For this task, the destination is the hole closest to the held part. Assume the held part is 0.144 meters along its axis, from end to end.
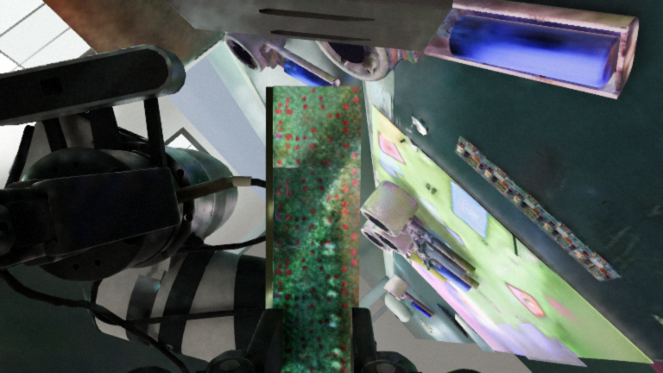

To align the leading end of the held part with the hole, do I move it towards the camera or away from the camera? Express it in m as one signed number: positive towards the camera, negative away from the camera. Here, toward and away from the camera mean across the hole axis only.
0.0030

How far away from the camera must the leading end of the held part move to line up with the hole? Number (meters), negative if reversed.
-0.0030

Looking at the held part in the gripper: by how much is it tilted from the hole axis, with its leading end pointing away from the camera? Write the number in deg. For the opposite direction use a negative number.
-1
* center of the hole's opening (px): (320,36)
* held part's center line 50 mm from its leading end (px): (312,228)
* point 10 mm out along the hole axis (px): (317,65)
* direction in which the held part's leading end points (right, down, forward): [0.01, -1.00, -0.06]
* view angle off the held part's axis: 81°
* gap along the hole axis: 0.0167 m
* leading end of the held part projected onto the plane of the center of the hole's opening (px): (318,38)
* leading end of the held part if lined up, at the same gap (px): (315,85)
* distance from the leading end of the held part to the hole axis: 0.0031 m
